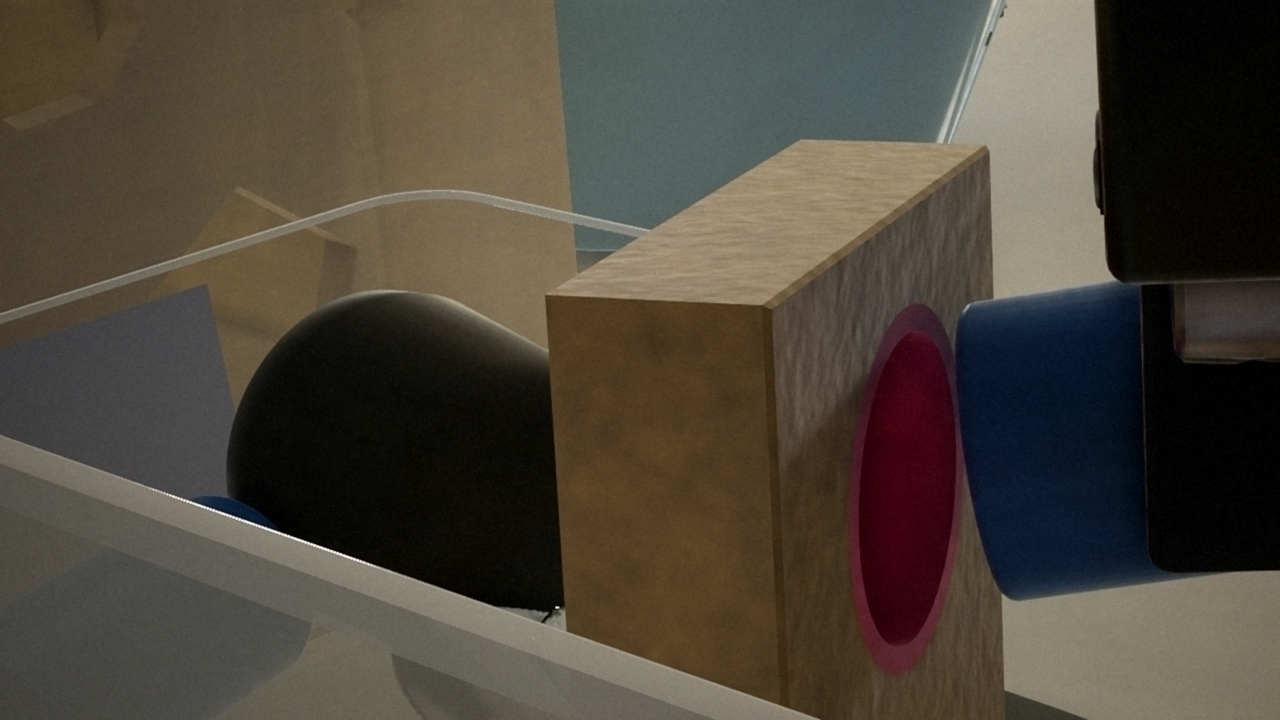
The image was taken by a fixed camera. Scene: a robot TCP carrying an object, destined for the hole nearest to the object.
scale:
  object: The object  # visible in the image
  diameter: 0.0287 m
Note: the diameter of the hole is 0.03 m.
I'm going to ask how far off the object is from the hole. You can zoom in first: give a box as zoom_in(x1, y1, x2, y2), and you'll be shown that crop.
zoom_in(610, 90, 1240, 720)
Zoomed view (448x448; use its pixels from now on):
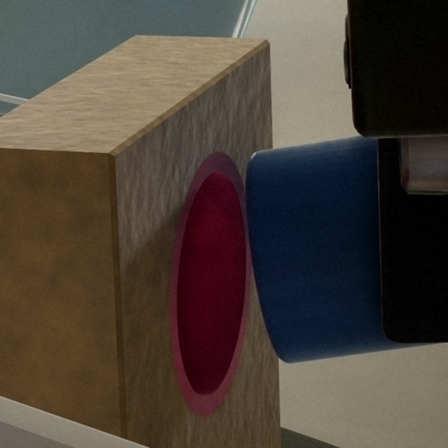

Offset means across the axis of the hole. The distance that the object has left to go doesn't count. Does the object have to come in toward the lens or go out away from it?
in

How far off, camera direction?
4.1 mm too far from the camera.

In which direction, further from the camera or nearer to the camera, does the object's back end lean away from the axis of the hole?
further

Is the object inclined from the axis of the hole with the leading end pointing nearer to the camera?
yes
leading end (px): (266, 258)
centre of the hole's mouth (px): (213, 283)
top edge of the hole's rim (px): (220, 171)
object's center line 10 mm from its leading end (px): (340, 247)
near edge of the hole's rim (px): (177, 282)
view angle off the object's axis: 81°
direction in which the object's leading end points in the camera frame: [-0.96, 0.15, 0.25]
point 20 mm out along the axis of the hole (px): (359, 293)
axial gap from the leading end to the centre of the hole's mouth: 5.9 mm
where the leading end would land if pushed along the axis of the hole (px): (224, 255)
